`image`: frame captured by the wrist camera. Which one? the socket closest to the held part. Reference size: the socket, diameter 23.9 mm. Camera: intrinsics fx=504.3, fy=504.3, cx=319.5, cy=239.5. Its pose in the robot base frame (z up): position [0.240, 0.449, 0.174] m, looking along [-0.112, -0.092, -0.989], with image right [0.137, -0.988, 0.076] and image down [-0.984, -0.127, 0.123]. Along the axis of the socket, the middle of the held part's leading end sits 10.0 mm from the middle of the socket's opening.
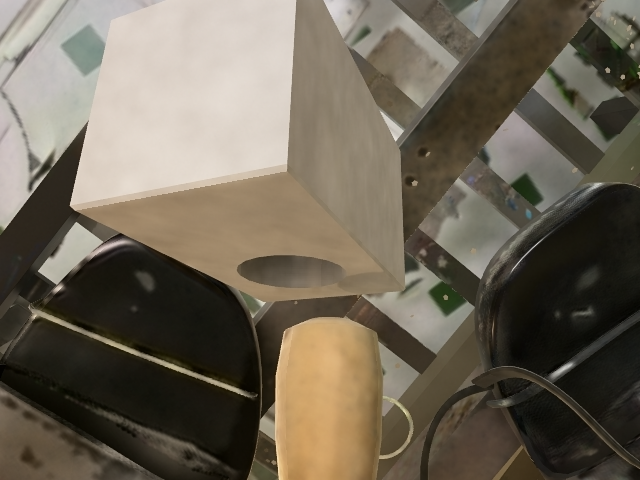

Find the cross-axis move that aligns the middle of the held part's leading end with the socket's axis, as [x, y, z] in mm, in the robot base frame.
[0.2, 9.0, 1.5]

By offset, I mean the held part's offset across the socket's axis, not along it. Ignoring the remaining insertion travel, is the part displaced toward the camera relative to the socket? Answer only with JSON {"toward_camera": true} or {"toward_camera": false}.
{"toward_camera": false}

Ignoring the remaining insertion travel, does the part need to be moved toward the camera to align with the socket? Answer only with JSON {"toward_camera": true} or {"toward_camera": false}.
{"toward_camera": true}

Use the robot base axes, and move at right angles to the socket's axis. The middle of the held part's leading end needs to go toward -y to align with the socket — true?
no

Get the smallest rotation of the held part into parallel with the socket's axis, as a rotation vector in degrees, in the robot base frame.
[0, 0, 0]

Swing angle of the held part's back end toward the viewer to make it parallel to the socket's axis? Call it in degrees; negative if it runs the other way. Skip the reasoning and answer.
0
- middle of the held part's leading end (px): [330, 321]
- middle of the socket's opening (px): [291, 273]
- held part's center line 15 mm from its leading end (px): [329, 394]
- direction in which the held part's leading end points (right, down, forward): [0.03, -0.93, 0.36]
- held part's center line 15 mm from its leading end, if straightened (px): [329, 394]
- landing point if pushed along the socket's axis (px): [331, 277]
